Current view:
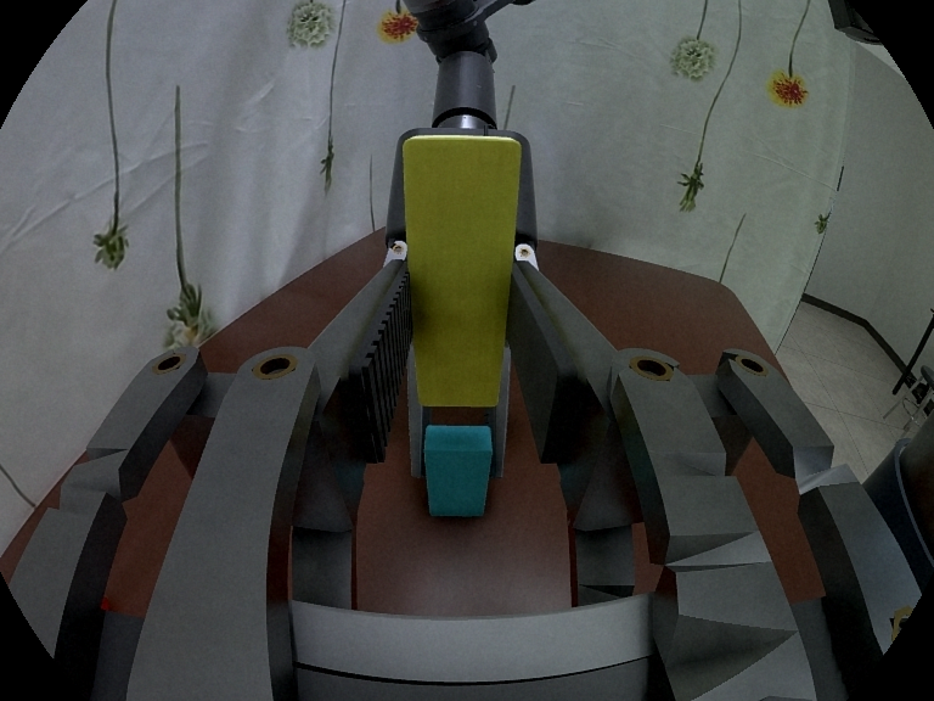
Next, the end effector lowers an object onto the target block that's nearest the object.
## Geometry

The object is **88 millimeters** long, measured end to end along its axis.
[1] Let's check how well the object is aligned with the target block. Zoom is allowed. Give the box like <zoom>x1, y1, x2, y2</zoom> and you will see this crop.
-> <zoom>220, 40, 700, 520</zoom>
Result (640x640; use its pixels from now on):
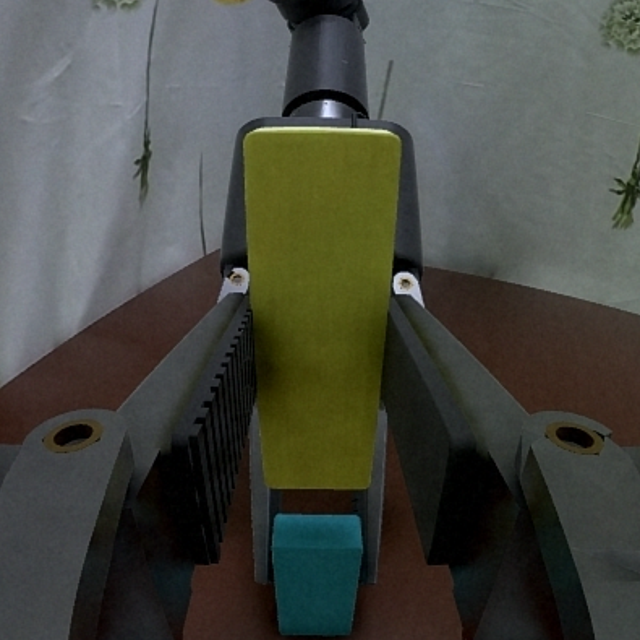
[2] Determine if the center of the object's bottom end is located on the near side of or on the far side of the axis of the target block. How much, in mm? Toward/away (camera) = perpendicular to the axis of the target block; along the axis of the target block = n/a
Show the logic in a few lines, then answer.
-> Bottom at (317, 473), target block at (317, 530)
Gap along the axis ≈ 25.7 mm
Pushed straight on, it lands at (316, 531)
Its miss has a component of 1.7 px to the near side
Scale that way ≈ 2.4 px/mm
Offset = 1.7 / 2.4 = 0.7 mm
So: 0.7 mm to the near side
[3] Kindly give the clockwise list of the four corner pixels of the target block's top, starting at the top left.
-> (274, 512), (359, 513), (362, 547), (271, 547)
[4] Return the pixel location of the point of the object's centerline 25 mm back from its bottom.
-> (318, 400)
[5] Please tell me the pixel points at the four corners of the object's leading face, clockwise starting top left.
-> (269, 456), (366, 457), (369, 490), (265, 489)
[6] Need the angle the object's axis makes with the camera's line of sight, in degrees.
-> 46
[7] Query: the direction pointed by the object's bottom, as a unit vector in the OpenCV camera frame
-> [-0.02, 0.79, 0.61]
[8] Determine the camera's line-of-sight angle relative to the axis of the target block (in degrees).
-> 40
